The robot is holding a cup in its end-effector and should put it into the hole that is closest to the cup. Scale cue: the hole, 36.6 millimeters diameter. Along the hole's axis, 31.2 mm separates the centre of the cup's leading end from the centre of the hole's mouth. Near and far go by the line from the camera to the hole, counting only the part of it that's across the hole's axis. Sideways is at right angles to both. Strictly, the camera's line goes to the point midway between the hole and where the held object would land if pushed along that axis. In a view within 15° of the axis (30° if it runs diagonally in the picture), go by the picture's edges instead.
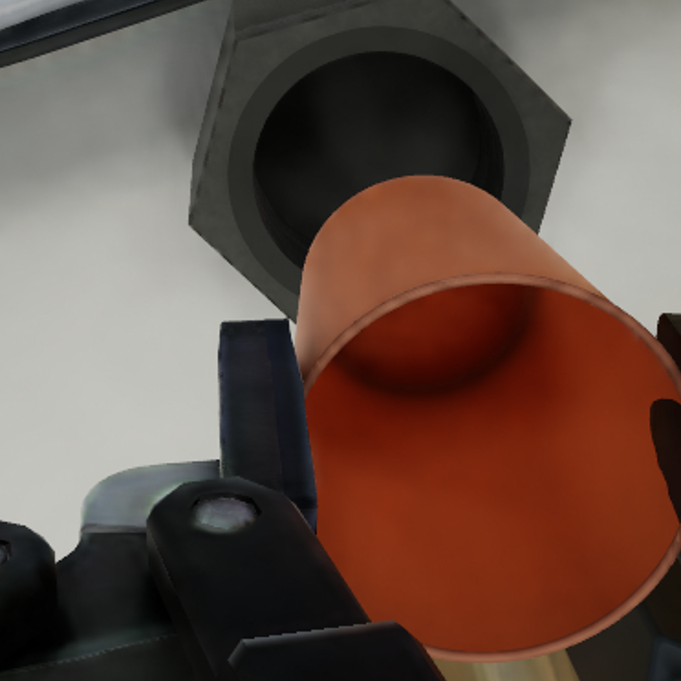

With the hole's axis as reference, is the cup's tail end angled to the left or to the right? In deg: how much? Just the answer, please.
0 deg
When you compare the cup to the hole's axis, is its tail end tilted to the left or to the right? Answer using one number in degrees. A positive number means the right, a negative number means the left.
0
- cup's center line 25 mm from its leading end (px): (449, 362)
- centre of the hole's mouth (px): (377, 174)
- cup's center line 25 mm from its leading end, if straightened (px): (444, 355)
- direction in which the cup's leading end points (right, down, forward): [0.04, -0.22, 0.97]
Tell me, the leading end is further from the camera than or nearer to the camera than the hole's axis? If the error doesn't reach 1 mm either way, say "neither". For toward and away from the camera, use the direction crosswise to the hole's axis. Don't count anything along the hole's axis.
further
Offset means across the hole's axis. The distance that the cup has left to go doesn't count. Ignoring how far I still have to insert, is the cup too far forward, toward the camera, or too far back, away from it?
It's too far back.
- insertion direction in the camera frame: [0.07, -0.18, 0.98]
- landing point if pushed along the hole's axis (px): (392, 217)
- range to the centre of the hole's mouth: 23.8 cm
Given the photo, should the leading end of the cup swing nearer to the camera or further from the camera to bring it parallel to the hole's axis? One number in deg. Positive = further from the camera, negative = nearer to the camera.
2
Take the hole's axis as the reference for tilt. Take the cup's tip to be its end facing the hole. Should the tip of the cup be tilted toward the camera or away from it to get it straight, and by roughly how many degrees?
Away from the camera, 2°
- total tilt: 2 deg
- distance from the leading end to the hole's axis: 7 mm
